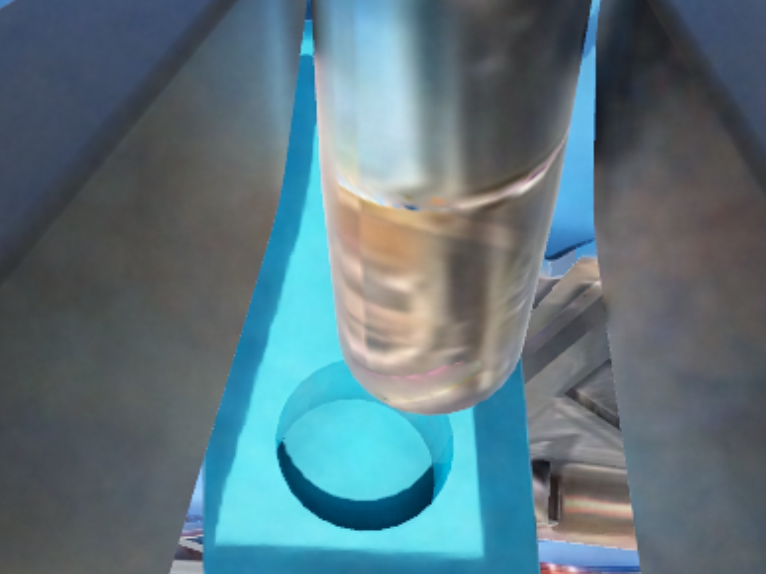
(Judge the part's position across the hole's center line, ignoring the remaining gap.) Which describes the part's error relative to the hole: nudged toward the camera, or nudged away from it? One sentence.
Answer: It's nudged away from the camera.
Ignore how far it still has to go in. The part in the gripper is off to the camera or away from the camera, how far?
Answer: Away from the camera, 3 mm.
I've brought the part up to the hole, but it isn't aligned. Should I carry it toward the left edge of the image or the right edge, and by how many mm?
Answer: The left edge, 2 mm
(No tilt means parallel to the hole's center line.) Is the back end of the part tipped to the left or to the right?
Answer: left
